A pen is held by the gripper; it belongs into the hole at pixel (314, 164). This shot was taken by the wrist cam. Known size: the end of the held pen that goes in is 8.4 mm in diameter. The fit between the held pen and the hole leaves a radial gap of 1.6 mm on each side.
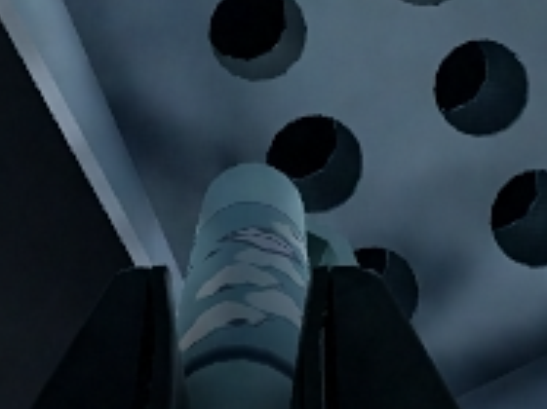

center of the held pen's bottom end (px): (253, 195)
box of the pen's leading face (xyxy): [218, 159, 288, 230]
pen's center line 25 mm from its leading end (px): (250, 236)
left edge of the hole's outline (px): (265, 165)
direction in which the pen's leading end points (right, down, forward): [0.00, 0.07, 1.00]
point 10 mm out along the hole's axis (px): (323, 180)
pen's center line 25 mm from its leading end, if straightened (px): (270, 244)

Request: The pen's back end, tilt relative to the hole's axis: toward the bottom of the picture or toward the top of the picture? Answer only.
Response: up

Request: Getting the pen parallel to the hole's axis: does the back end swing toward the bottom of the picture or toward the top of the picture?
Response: down

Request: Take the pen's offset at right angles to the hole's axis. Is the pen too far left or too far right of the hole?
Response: left

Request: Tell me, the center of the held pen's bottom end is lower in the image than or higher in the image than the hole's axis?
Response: lower

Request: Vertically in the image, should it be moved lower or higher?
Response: Higher

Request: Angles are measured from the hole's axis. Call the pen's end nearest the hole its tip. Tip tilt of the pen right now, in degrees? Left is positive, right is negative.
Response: -5°

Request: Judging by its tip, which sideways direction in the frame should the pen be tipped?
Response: Left
